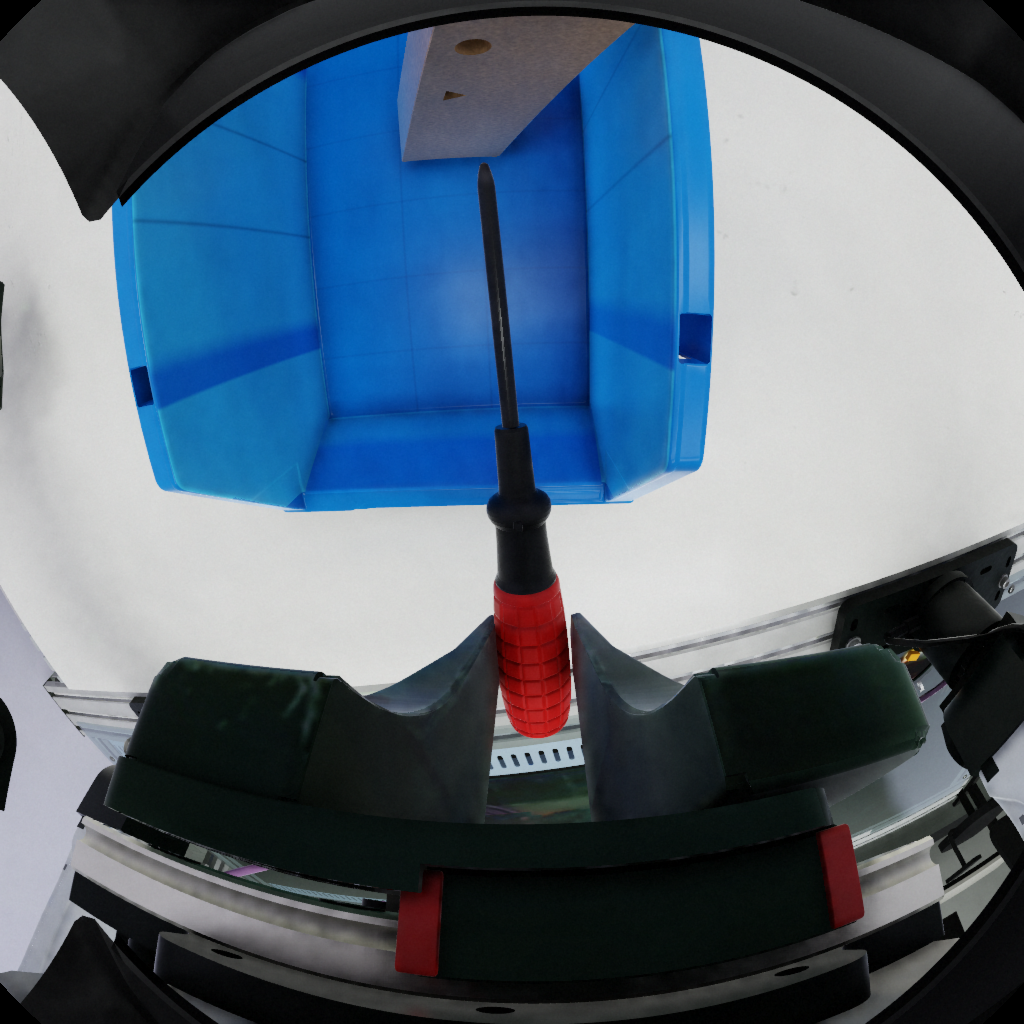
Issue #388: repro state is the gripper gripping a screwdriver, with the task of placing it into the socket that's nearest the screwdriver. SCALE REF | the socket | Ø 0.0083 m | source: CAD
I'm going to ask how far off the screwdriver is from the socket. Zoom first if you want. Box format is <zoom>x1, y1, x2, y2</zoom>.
<zoom>230, 0, 560, 330</zoom>
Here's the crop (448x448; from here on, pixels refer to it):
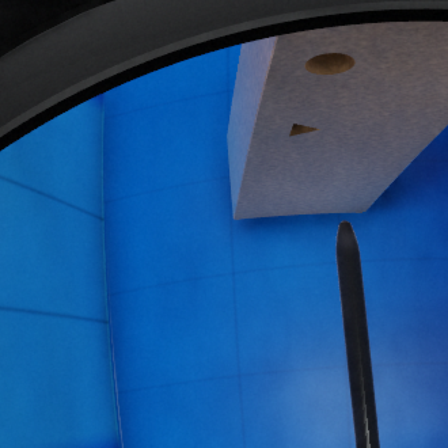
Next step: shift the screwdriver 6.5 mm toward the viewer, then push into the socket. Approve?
No. Tilt the screwdriver's rear end 3° away from the viewer, pivoting on its leading end. Then make that move, and guide it straight in.
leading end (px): [344, 221]
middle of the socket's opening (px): [330, 64]
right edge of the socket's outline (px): [355, 62]
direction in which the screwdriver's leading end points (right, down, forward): [-0.10, -0.92, -0.38]
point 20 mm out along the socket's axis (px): [338, 160]
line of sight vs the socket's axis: 60°
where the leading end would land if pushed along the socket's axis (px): [331, 80]
